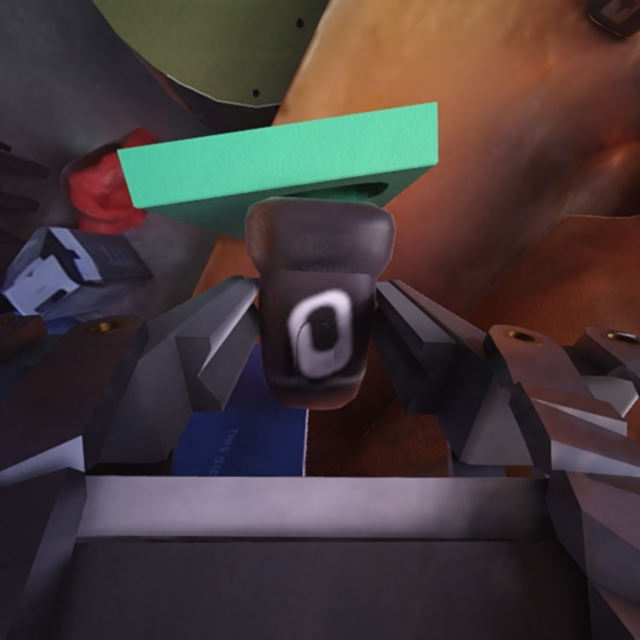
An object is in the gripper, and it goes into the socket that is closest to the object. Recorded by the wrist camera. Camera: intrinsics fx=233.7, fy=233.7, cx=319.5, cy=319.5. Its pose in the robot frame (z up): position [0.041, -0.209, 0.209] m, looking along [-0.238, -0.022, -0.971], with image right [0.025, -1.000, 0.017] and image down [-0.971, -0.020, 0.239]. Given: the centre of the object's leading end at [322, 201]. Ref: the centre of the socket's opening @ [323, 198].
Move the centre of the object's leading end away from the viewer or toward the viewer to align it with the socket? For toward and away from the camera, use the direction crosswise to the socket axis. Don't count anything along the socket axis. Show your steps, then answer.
Leading end at [322, 201], socket at [323, 198]
Gap along the axis ≈ 6.9 mm
Pushed straight in, it lands at [319, 180]
Its miss has a component of 18.1 px toward the viewer
Scale that way ≈ 0.71 px/mm
Offset = 18.1 / 0.71 = 25.5 mm
=> away
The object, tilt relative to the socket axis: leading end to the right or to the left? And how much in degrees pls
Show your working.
Leading end at [322, 201]
50 mm back along its center line: [315, 327]
If it were straight, that would be at [338, 332]
The difference has a component of 22.9 px to the left
At about 2.33 px/mm, that's 22.9 / 2.33 = 9.8 mm
Its tail end leans asin(9.8 / 50) = 11° that way, so its leading end points to the right
=> 11 degrees right
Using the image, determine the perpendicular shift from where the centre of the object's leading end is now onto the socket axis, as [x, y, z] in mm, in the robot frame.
[0.3, -2.1, -25.3]
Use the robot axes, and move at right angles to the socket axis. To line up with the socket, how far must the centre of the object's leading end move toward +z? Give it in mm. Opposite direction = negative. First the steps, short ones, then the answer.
Move to the right ≈ 0.6 mm, along [0.16, -0.99, 0.06]
Move away from the viewer ≈ 25.4 mm, along [0.01, -0.06, -1.00]
z: 0.6 × 0.06 + 25.4 × -1.0 = -25.4 mm
=> -25.4
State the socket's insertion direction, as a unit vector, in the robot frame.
[0.99, 0.16, 0.00]
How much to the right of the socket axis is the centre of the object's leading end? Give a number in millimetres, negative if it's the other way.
-0.6
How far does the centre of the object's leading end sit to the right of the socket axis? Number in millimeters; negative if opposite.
-0.6
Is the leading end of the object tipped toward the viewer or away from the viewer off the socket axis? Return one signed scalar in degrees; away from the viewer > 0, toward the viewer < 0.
-7
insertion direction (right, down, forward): [-0.14, -0.96, -0.24]
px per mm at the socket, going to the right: 2.2
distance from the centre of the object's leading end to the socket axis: 25.4 mm
